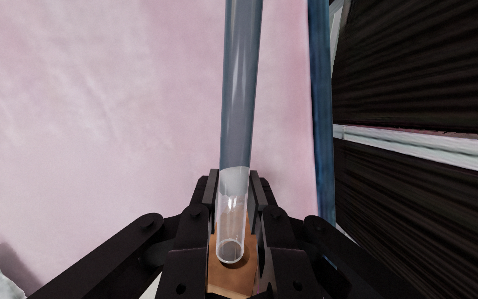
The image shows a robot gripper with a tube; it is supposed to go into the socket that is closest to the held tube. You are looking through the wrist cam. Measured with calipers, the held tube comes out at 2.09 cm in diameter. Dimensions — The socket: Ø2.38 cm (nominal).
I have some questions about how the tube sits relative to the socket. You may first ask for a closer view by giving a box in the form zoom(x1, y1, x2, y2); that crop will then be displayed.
zoom(130, 130, 290, 290)
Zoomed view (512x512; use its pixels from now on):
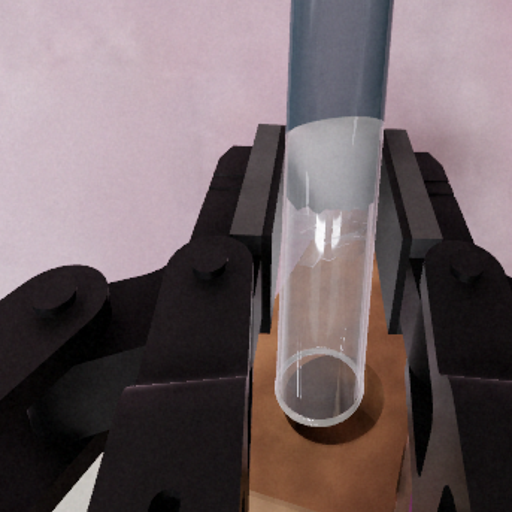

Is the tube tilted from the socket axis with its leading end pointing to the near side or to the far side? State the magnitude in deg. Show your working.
Leading end at [319, 386]
50 mm back along its center line: [331, 190]
If it were straight, that would be at [312, 191]
The difference has a component of 0.9 px to the far side
At about 2.21 px/mm, that's 0.9 / 2.21 = 0.4 mm
Its rear end leans asin(0.4 / 50) = 0° that way
So: 0 deg

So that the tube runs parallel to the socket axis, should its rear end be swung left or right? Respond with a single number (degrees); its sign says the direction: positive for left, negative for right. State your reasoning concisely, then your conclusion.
Leading end at [319, 386]
50 mm back along its center line: [331, 190]
If it were straight, that would be at [312, 191]
The difference has a component of 18.4 px right
At about 4.7 px/mm, that's 18.4 / 4.7 = 3.9 mm
Its rear end leans asin(3.9 / 50) = 4° that way, so its leading end points left
So: 4

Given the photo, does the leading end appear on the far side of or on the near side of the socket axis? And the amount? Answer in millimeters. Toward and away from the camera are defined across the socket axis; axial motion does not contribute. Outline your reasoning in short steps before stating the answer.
Leading end at [319, 386], socket at [333, 395]
Gap along the axis ≈ 2.0 mm
Pushed straight in, it lands at [319, 394]
Its miss has a component of 2.0 px to the far side
Scale that way ≈ 3.73 px/mm
Offset = 2.0 / 3.73 = 0.5 mm
So: far side, 0.5 mm

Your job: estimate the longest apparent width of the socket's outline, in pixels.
102 px

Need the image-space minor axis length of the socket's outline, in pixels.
90 px

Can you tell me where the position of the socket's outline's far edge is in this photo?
[331, 354]

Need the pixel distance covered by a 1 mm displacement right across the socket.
4.3

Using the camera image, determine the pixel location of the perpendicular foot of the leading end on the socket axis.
[333, 387]
